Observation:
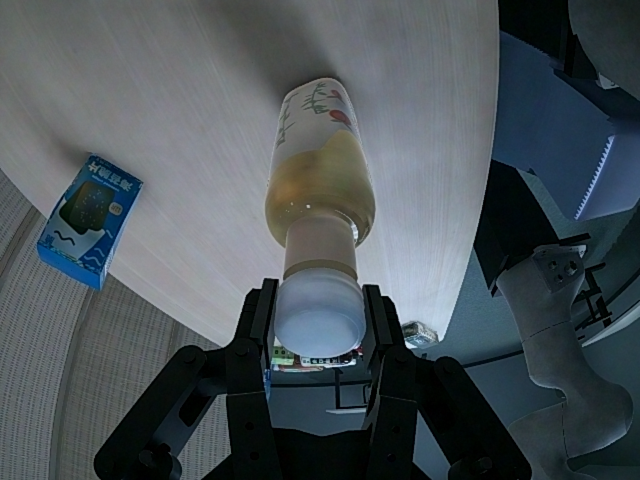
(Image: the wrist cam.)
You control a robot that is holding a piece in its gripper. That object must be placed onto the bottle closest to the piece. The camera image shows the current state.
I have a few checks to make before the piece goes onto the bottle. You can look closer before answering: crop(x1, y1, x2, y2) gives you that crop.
crop(260, 230, 390, 360)
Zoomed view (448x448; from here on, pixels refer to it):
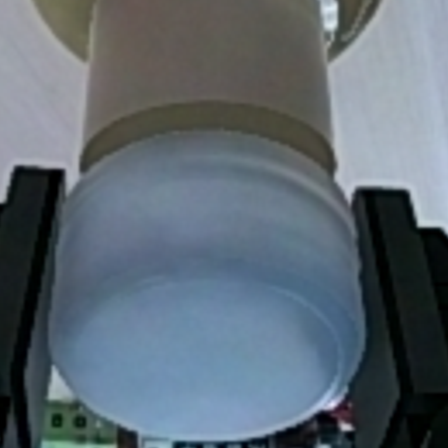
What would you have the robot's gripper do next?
Tilt the piece's rear end 18° away from the viewer, pivoting on its leading end. Shift the piece 5.6 mm toward the viewer. Then slide it straight on.
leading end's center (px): (206,244)
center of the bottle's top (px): (207,173)
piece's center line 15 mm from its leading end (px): (206,328)
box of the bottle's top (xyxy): [79, 100, 336, 231]
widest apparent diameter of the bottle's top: 257 px
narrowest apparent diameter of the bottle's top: 130 px
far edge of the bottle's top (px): (207,231)
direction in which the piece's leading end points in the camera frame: [0.00, -0.55, 0.83]
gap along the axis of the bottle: 8.1 mm
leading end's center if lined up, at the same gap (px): (208,225)
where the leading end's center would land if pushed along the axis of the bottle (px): (206,193)
